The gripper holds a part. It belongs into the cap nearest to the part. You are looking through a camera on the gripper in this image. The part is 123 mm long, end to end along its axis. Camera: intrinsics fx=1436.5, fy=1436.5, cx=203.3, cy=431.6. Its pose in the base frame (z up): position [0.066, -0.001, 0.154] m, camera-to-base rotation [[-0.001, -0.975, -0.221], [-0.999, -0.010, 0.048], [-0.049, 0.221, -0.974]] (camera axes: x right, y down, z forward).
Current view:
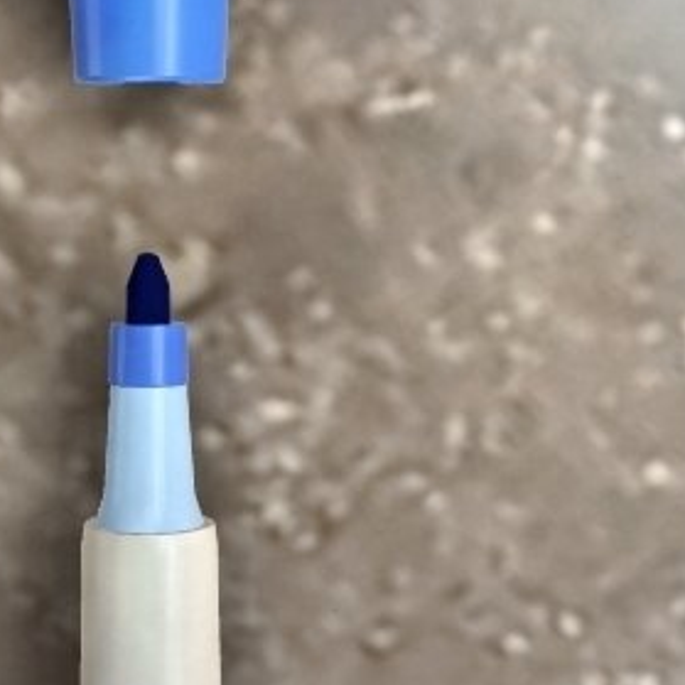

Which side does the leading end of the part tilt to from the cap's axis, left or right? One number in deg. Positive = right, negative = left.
0
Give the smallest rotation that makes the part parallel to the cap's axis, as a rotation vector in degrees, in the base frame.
[0, -5, 0]
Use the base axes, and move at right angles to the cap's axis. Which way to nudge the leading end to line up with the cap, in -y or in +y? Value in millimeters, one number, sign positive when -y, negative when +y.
0.2
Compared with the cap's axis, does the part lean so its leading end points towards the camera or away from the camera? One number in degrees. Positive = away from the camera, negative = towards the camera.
5
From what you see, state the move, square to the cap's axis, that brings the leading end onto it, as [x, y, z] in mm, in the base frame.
[0.0, -0.2, -1.8]
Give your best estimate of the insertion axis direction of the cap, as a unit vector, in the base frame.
[1.00, 0.00, 0.00]
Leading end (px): (147, 251)
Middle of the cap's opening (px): (149, 83)
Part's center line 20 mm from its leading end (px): (149, 451)
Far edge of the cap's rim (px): (149, 83)
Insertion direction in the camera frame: [0.00, -0.98, -0.22]
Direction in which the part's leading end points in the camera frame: [0.00, -0.99, -0.13]
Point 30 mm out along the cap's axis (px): (152, 384)
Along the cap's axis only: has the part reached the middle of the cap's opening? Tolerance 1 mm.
No
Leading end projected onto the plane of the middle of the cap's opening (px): (146, 82)
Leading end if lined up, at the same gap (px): (151, 250)
